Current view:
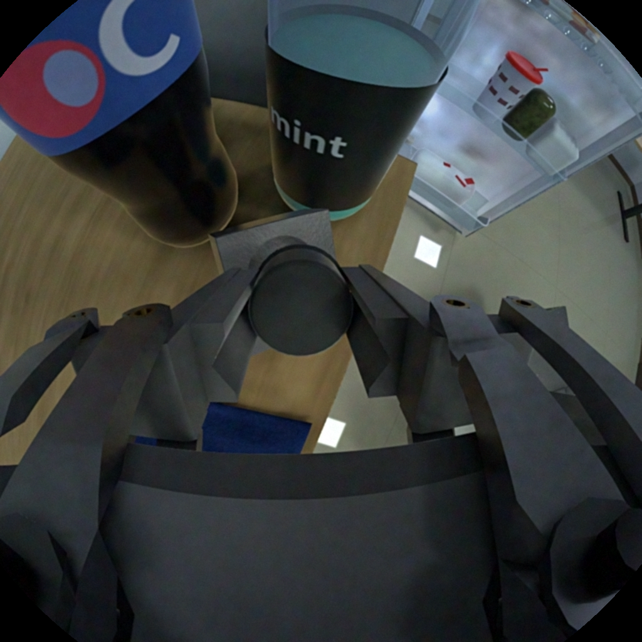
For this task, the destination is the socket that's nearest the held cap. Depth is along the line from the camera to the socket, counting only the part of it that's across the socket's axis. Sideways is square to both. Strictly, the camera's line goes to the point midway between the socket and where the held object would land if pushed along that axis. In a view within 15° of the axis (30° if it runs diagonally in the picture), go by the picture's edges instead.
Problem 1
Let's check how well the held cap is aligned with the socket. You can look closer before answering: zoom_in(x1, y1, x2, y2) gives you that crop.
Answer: zoom_in(180, 160, 400, 380)
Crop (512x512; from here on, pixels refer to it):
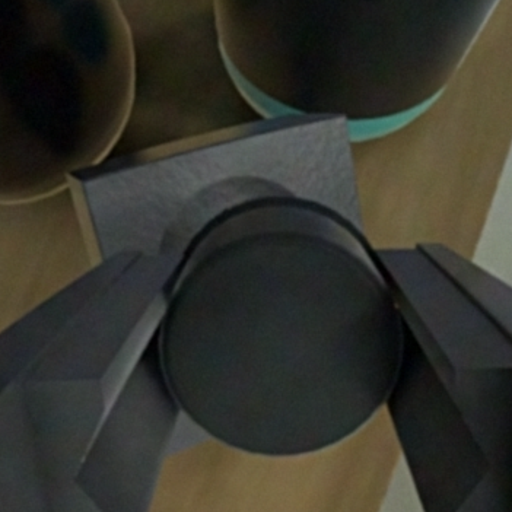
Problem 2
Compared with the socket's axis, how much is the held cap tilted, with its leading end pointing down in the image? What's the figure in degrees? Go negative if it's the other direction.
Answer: -13.5
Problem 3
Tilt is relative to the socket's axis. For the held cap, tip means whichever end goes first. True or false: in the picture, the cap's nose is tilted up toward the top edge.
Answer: True
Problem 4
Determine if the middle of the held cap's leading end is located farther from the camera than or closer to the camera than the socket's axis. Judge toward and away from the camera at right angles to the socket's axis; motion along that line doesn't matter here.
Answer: Closer
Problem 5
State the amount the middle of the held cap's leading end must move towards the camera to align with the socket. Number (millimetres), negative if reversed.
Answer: -4.4
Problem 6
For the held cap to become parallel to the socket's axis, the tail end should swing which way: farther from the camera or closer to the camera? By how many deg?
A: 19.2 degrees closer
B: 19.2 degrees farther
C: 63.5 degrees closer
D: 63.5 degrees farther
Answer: B
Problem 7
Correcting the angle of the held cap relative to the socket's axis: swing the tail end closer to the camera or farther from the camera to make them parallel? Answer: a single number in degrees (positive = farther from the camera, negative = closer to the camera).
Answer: 19.2
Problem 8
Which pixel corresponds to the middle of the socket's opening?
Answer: (242, 263)
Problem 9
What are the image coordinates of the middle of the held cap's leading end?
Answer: (279, 301)
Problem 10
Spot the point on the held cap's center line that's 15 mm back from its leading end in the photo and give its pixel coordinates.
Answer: (280, 330)
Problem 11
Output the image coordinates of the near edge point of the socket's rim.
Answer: (169, 221)
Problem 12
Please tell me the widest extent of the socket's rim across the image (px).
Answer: 175
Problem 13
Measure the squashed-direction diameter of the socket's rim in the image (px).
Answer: 158
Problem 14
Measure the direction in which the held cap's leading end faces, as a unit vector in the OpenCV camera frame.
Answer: [-0.09, -0.40, 0.91]
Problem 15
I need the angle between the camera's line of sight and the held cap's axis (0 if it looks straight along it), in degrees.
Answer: 17.1
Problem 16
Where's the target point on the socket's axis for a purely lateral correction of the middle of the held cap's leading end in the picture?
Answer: (305, 298)
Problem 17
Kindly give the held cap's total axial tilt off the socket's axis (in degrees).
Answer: 23.3
